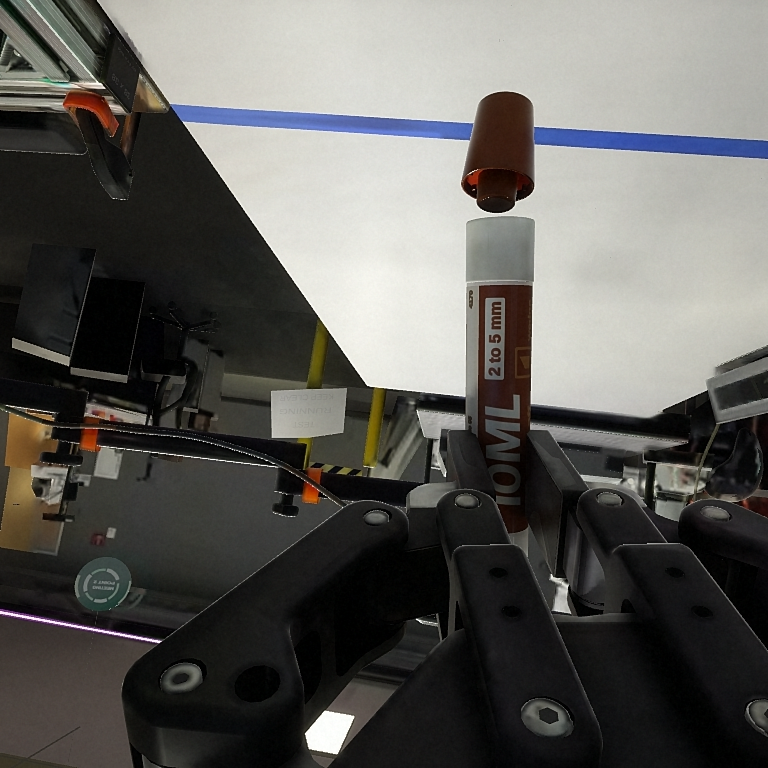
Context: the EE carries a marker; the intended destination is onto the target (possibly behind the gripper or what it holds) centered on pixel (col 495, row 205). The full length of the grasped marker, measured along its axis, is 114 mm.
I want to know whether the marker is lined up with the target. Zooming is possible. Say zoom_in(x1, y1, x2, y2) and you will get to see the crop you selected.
zoom_in(390, 120, 610, 340)
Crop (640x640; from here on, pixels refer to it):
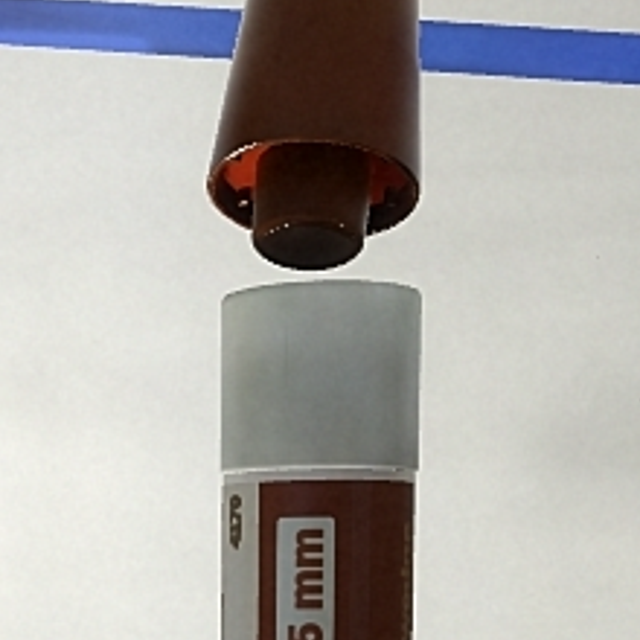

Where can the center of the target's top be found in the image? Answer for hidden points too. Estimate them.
x=306, y=249

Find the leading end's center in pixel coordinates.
x=320, y=295

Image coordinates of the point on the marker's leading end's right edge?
x=421, y=292

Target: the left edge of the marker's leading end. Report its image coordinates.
x=221, y=298

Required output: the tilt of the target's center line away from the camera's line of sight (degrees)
63°

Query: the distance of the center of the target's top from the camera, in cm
17.1 cm

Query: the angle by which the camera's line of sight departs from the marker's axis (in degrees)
81°

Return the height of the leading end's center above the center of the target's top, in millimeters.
3.2 mm

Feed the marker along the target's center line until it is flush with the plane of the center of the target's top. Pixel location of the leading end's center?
x=323, y=262

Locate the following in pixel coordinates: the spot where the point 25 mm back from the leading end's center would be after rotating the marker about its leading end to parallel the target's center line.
x=293, y=560

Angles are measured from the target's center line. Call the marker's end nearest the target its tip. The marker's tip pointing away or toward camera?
toward

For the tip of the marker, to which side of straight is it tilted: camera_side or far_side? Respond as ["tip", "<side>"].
["tip", "camera_side"]

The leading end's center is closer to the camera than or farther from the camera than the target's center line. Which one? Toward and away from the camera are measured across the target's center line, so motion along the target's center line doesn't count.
Farther

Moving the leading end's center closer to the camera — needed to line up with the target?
Yes
